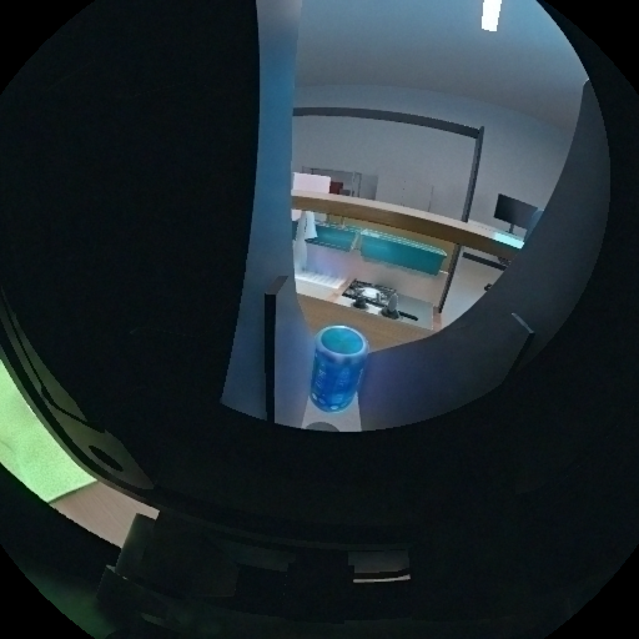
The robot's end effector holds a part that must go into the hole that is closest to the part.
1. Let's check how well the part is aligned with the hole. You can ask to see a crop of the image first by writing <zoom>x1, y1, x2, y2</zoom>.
<zoom>250, 300, 460, 510</zoom>
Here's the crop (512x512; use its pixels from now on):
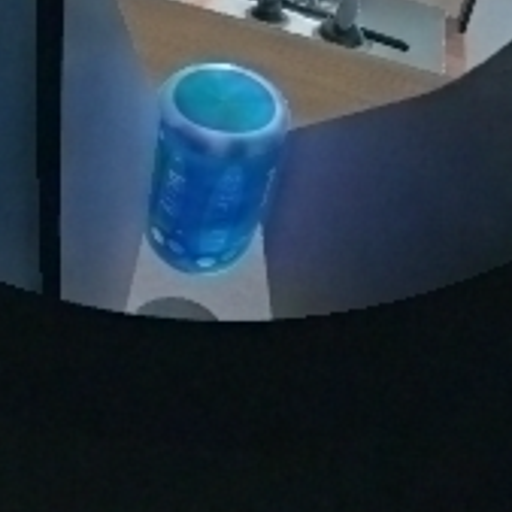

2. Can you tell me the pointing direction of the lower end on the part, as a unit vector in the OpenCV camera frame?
[-0.11, 0.80, 0.59]

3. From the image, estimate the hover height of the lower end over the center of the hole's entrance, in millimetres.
34.4

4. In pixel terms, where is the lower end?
[197, 234]

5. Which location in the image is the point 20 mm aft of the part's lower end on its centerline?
[213, 164]

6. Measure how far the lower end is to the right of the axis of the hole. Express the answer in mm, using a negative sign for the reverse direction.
+0.2

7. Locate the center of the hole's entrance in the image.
[175, 336]

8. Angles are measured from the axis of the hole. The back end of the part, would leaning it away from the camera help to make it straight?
Yes

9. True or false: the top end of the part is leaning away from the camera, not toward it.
False

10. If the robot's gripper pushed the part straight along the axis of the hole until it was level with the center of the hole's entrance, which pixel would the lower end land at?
[176, 335]
